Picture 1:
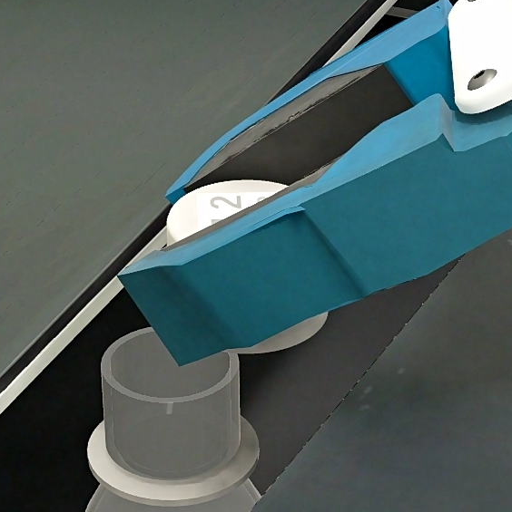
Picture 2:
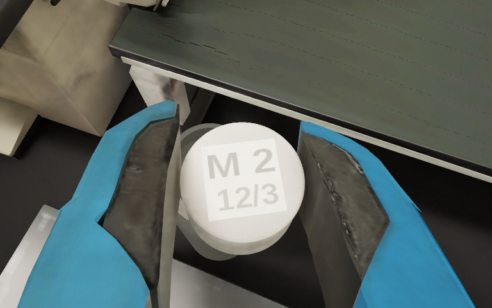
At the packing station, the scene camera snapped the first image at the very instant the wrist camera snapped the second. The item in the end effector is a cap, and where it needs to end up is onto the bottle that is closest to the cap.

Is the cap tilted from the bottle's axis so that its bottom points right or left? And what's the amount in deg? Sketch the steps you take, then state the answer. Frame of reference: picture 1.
Bottom at x=246, y=308
10 mm back along its center line: x=246, y=275
If it were straight, that would be at x=246, y=275
The difference has a component of 0.4 px right
At about 3.97 px/mm, that's 0.4 / 3.97 = 0.1 mm
Its back end leans asin(0.1 / 10) = 1° that way, so its bottom points left
=> Left, 1°

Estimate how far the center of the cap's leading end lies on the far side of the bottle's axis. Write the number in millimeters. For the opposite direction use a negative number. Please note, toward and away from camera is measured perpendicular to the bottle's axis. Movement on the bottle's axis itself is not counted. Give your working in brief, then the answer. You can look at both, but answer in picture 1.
Picture 1: bottom at x=246, y=308, bottle at x=169, y=362
Picture 2: bottom at x=240, y=198, bottle at x=209, y=161
Let g be the gap along the axis, d the offset away from picture 1's camera, and s the offset to the right in picture 1
s ≈ 19.9 mm
In picture 1 it looks 13.2 mm out along the axis: 0.82 g + 0.57 d - 0.01 s = 13.2
In picture 2 it looks 9.4 mm across the axis (right is positive): 1.0 d - 0.05 s = 9.4
Solving: g = 9.1 mm, d = 10.4 mm
=> +10.4

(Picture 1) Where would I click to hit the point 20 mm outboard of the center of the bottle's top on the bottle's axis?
x=167, y=296

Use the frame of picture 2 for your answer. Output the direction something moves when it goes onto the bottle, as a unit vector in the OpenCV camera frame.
[-0.04, 0.36, 0.93]

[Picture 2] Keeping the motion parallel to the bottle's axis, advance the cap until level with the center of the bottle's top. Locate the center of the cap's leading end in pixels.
x=240, y=204

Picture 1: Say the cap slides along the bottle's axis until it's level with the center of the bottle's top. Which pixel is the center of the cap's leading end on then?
x=247, y=337
